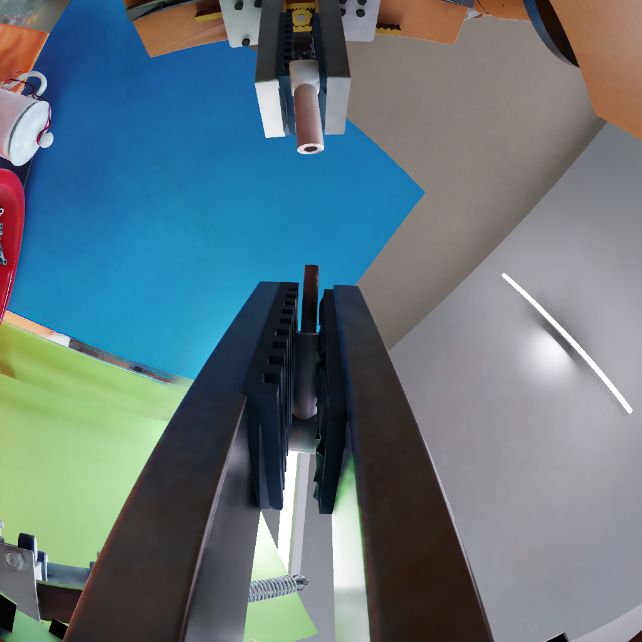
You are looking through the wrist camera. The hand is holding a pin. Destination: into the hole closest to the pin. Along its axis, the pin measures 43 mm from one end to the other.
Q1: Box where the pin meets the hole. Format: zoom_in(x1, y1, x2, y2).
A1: zoom_in(110, 100, 460, 450)
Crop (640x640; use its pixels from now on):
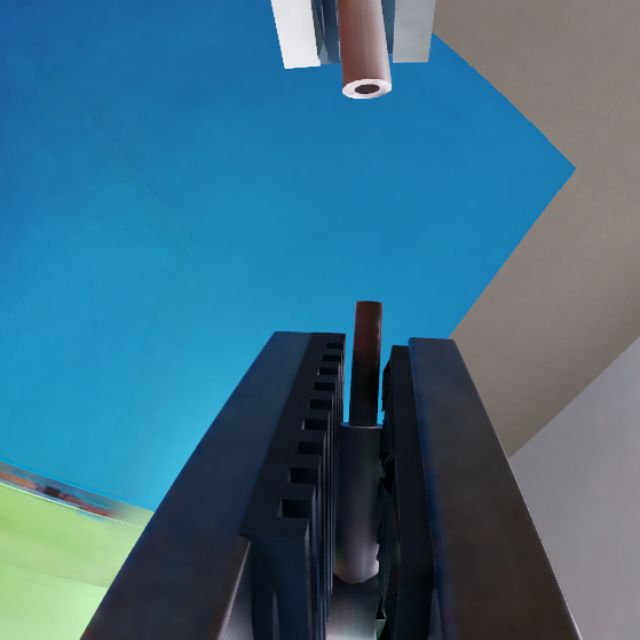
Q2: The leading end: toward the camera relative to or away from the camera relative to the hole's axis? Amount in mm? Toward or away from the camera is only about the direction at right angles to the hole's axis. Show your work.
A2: Leading end at [369, 300], hole at [367, 88]
Gap along the axis ≈ 28.6 mm
Pushed straight in, it lands at [360, 81]
Its miss has a component of 7.3 px toward the camera
Scale that way ≈ 3.39 px/mm
Offset = 7.3 / 3.39 = 2.2 mm
Final answer: 2.2 mm toward
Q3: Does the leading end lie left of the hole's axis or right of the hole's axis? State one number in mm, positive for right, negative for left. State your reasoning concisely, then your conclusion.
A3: Leading end at [369, 300], hole at [367, 88]
Gap along the axis ≈ 28.6 mm
Pushed straight in, it lands at [360, 81]
Its miss has a component of 6.4 px left
Scale that way ≈ 7.81 px/mm
Offset = 6.4 / 7.81 = 0.8 mm
Final answer: -0.8
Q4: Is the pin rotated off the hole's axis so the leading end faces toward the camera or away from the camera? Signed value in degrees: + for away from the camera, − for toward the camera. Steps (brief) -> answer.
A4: Leading end at [369, 300]
30 mm back along its center line: [356, 547]
If it were straight, that would be at [381, 546]
The difference has a component of 1.1 px toward the camera
At about 2.63 px/mm, that's 1.1 / 2.63 = 0.4 mm
Its tail end leans asin(0.4 / 30) = 1° that way, so its leading end points away from the camera
Final answer: 1
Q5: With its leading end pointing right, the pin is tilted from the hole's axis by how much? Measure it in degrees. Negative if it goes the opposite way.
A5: 6
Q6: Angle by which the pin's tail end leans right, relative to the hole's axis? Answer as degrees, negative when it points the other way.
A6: -6
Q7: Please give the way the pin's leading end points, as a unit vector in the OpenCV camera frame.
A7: [0.06, -1.00, -0.07]
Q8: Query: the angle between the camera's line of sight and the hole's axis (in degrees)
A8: 63
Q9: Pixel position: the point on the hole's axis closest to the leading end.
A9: [376, 301]
